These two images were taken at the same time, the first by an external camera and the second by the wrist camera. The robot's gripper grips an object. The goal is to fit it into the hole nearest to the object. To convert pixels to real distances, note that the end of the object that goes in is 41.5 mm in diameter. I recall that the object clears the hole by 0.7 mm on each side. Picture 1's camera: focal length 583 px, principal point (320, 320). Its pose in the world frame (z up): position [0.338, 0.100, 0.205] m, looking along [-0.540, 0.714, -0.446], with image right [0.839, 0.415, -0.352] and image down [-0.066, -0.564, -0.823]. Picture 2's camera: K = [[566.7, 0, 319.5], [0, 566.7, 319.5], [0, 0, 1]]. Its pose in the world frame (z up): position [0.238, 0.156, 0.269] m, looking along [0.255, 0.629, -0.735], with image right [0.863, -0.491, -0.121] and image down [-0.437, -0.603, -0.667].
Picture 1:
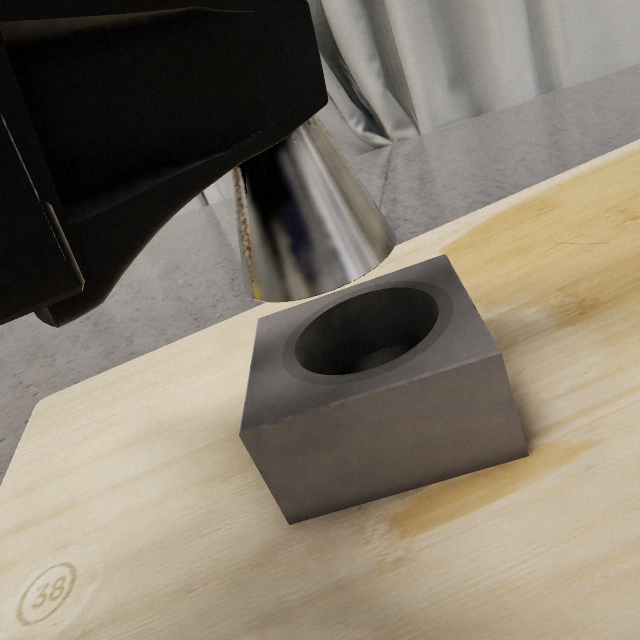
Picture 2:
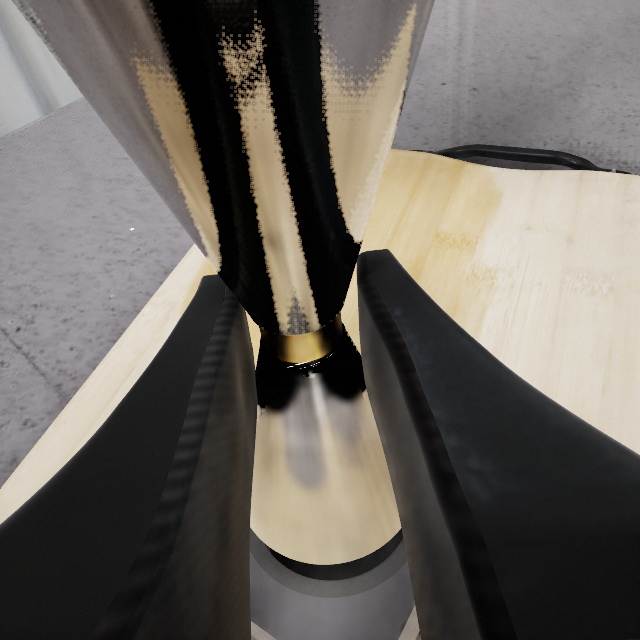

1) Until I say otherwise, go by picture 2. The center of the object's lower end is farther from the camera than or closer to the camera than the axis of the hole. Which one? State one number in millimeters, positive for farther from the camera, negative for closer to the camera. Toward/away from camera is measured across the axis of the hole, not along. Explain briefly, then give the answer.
Picture 2: leading end at (327, 473), hole at (332, 497)
Picture 1: leading end at (319, 259), hole at (364, 327)
Let g be the gap along the axis, d the offset away from picture 2's camera, and s the offset to the right in picture 2
s ≈ 0.2 mm
In picture 2 it looks 5.5 mm out along the axis: 0.43 g + 0.9 d = 5.5
In picture 1 it looks 20.6 mm out along the axis: 0.88 g + 0.31 d - 0.37 s = 20.6
Solving: g = 25.7 mm, d = -6.1 mm
Answer: -6.1
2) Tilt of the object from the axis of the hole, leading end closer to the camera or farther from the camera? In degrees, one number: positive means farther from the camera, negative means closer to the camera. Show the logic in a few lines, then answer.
If it were straight, the object would be seen about 28° from end-on
It's seen about 29° from end-on
Its top leans 29 - 28 = 1° farther from the camera, so its leading end points closer to the camera
Answer: -1
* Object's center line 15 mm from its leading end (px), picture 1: (299, 206)
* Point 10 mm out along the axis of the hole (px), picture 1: (353, 298)
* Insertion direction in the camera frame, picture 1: [0.35, 0.82, 0.45]
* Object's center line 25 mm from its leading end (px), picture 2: (316, 410)
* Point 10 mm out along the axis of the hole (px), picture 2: (328, 480)
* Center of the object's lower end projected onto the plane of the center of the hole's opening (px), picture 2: (338, 518)
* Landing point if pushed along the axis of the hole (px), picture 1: (351, 340)
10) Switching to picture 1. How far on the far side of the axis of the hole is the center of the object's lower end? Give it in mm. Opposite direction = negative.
-4.0
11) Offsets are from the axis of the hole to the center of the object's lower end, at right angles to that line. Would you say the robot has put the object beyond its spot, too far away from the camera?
No
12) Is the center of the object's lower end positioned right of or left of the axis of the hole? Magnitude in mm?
4.7 mm left
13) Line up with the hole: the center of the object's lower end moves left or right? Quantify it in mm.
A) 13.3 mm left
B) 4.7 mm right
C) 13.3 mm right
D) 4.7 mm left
B
